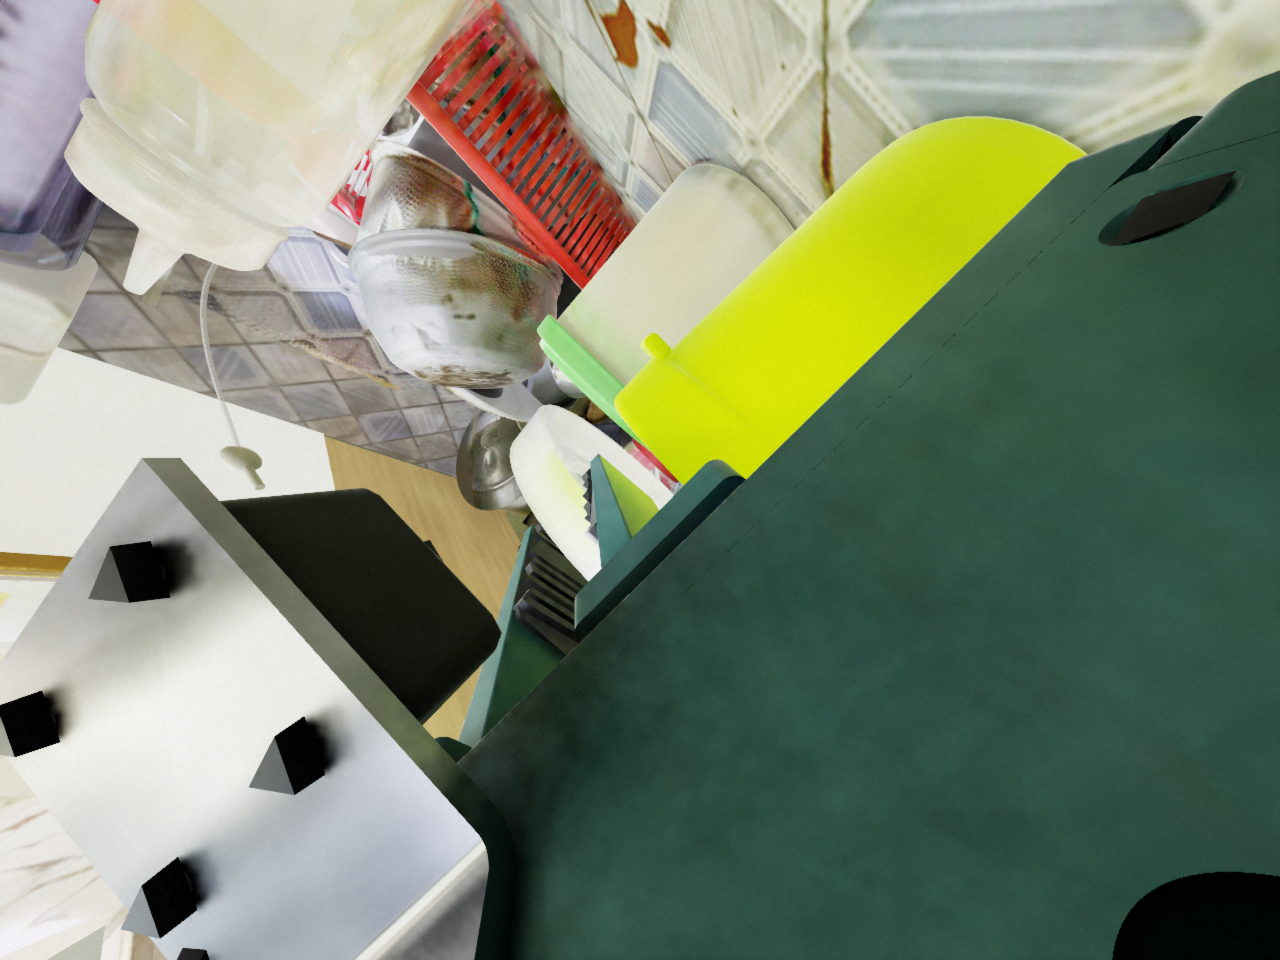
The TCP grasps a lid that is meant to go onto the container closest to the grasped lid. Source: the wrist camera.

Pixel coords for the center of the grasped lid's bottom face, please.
(658,505)
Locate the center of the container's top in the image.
(716,499)
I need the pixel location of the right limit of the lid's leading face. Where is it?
(766,615)
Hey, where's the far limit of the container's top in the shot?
(717,491)
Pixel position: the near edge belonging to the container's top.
(713,516)
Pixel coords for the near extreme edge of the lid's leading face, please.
(621,527)
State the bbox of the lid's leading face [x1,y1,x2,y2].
[540, 403, 767, 630]
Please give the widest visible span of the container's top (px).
301 px
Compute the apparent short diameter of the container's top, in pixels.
20 px
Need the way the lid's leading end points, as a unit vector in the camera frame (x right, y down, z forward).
[0.69, -0.71, -0.17]
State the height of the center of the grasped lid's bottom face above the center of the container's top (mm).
19.1 mm
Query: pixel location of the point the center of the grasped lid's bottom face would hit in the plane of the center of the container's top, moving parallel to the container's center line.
(689,474)
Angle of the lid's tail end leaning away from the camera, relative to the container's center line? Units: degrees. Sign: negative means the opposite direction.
0.3
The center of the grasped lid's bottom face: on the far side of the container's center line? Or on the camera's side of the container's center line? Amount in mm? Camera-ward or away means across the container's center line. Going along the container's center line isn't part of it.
Unclear from this view: probably between 24.0 mm to the camera's side and 1.0 mm to the camera's side. A closer look or another angle would help.
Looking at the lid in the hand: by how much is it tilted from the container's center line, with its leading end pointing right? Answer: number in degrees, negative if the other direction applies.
0.5
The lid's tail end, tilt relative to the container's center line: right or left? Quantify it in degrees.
Left, 0.5 degrees
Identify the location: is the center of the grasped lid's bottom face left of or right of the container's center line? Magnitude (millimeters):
Left, 15.8 mm
